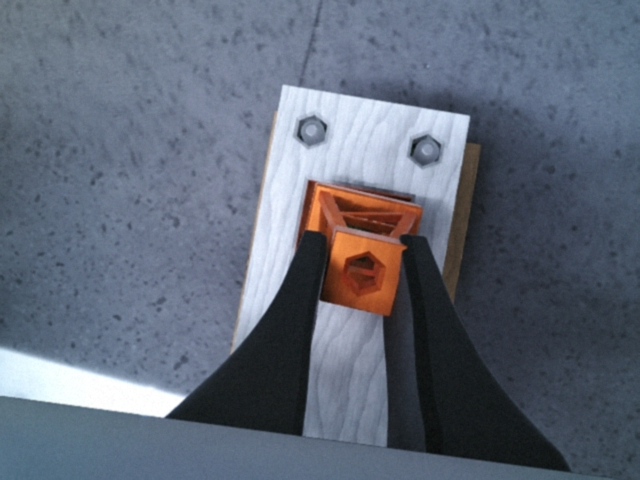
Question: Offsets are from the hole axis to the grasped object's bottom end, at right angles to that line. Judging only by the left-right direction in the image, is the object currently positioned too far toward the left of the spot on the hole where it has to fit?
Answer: No
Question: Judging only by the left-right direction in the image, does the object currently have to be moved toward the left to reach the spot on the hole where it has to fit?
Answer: Yes
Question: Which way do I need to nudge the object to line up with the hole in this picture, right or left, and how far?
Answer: Left, 2 mm
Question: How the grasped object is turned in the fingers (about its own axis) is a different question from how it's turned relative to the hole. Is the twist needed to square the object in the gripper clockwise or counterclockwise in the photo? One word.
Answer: counterclockwise
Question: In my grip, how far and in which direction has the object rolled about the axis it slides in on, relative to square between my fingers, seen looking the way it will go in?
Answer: 6.4° clockwise
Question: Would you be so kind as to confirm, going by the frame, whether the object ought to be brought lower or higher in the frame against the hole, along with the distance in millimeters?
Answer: Higher, 1 mm
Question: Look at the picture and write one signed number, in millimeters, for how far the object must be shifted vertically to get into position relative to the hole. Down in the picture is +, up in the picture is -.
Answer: -1 mm
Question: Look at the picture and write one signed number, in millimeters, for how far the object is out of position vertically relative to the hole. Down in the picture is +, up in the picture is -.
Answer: +1 mm
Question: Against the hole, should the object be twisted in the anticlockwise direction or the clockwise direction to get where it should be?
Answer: anticlockwise
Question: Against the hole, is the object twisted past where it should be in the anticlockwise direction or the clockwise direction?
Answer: clockwise
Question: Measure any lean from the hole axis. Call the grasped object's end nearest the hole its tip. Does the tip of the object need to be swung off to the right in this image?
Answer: Yes.
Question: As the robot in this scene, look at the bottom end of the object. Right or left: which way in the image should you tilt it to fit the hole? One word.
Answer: right
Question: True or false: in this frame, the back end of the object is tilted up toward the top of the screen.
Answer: False
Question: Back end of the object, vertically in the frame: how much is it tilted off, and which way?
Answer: 11.9°, down
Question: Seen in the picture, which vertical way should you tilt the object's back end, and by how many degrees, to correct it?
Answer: Up, 11.9°
